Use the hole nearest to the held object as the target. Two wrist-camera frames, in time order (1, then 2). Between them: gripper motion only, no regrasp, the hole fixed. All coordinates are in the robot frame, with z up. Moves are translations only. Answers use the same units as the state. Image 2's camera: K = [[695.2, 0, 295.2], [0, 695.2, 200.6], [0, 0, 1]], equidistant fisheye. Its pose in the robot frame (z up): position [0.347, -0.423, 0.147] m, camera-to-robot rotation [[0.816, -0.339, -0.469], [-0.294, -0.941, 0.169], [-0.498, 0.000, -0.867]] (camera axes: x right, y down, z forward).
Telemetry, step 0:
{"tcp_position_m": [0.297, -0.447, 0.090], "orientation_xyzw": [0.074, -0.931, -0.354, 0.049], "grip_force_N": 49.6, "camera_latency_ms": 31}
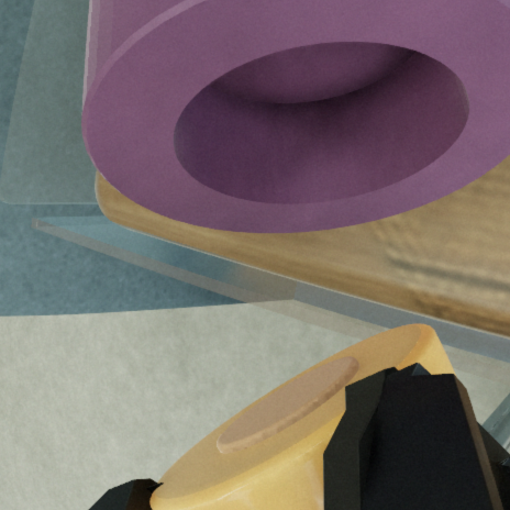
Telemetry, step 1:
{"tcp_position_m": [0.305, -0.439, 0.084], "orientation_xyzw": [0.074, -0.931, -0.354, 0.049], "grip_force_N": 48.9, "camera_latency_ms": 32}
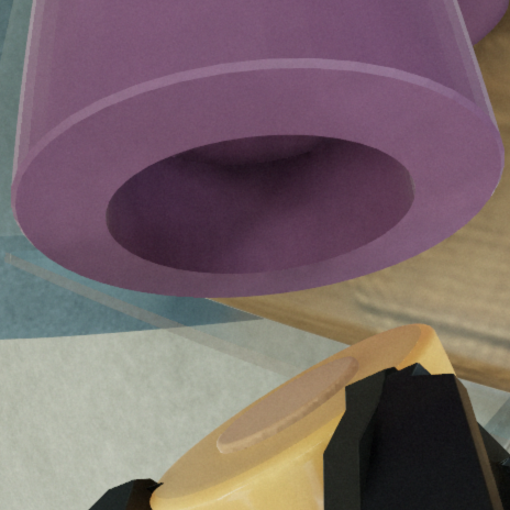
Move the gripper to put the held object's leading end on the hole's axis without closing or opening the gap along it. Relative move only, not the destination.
[0.000, 0.000, 0.000]
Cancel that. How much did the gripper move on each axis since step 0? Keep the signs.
[0.008, 0.008, -0.006]
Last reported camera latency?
32 ms
